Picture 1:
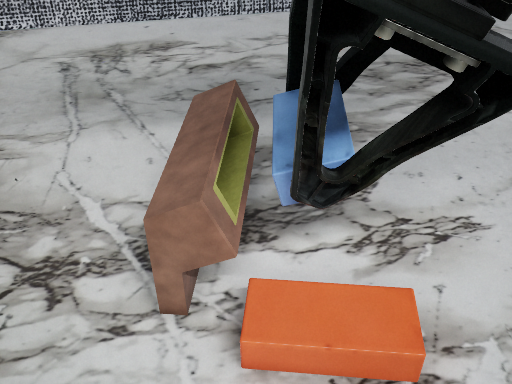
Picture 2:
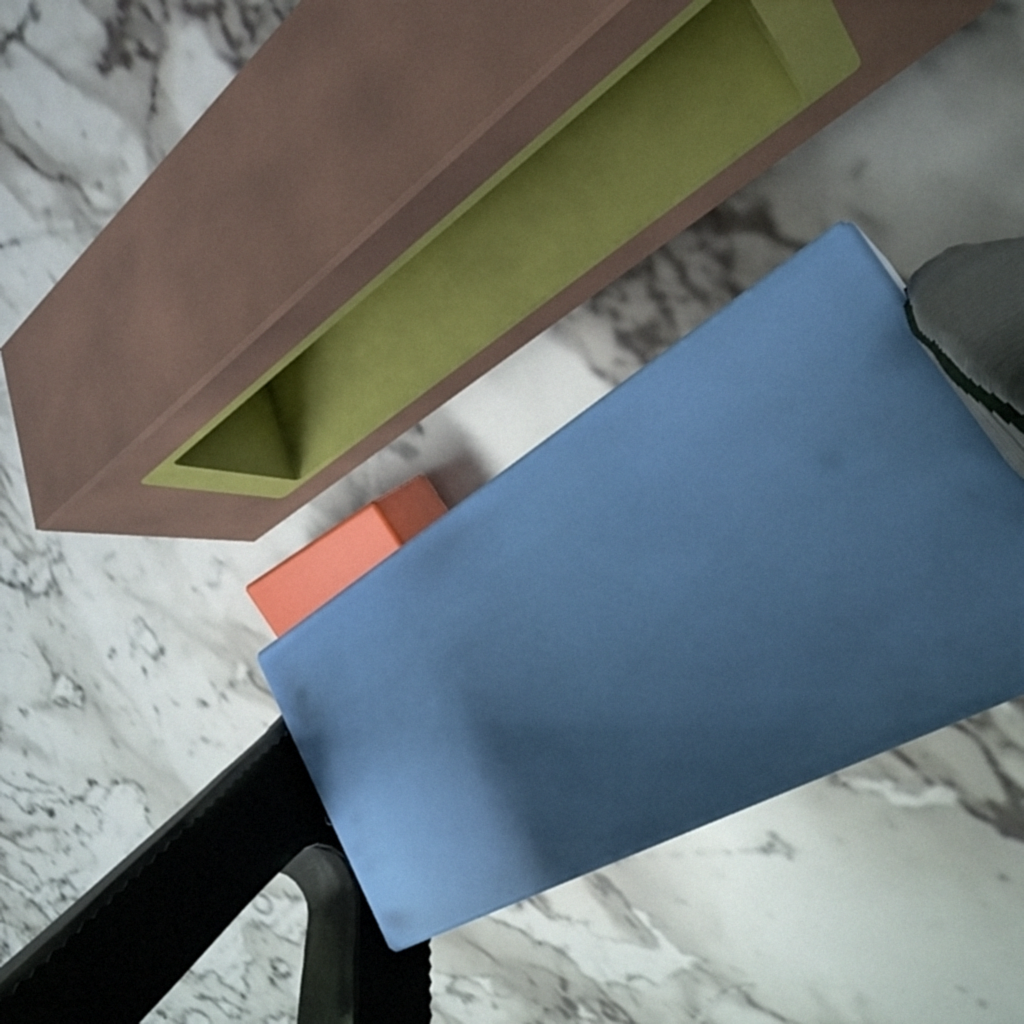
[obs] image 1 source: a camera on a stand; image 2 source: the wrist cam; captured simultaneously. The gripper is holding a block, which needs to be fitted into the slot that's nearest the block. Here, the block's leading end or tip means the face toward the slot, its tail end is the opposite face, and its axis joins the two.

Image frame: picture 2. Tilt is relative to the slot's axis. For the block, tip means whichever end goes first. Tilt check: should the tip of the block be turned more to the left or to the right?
right
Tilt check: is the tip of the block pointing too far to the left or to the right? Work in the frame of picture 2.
left
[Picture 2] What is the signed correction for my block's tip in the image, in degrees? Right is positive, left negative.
7°
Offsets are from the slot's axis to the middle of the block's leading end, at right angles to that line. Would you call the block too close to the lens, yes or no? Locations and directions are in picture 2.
No
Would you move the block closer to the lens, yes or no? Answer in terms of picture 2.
Yes
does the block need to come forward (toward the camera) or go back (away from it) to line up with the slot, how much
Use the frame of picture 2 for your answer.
forward, 2.0 mm
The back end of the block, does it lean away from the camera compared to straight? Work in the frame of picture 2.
Yes
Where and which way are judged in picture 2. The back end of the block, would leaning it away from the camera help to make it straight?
No
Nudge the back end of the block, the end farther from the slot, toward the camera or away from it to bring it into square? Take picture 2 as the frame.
Toward the camera
